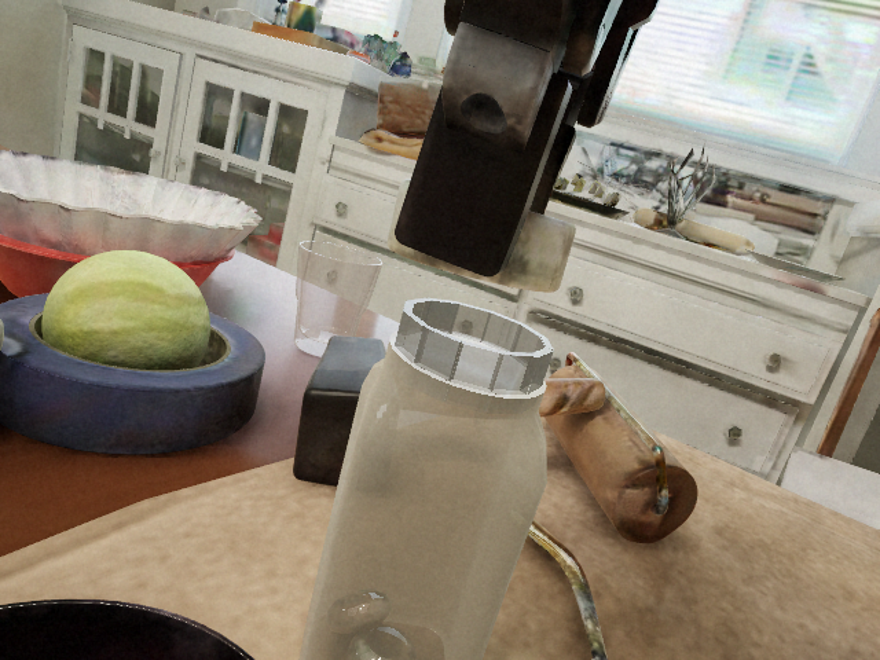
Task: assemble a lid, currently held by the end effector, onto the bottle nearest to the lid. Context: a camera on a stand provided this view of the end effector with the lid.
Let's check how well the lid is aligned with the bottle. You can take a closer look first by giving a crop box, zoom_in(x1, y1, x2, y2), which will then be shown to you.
zoom_in(250, 60, 630, 440)
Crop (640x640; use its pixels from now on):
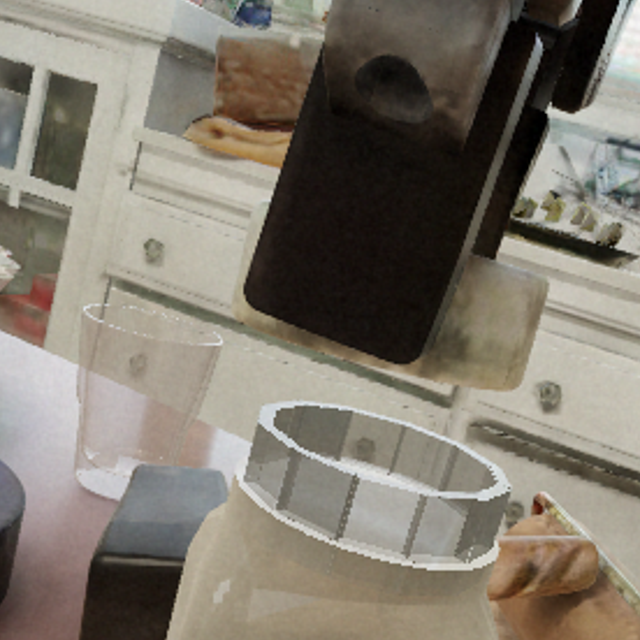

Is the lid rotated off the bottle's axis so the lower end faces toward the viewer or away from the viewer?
Toward

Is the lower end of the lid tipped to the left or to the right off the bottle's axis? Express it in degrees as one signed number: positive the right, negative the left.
2

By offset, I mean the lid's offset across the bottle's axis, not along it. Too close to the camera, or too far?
Too far.

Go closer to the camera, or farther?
Closer.
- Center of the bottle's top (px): (384, 445)
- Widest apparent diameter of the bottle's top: 262 px
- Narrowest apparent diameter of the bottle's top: 66 px
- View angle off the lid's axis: 85°
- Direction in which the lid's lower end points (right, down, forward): [-0.24, 0.95, 0.19]
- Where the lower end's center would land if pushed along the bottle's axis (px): (350, 427)
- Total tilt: 5°
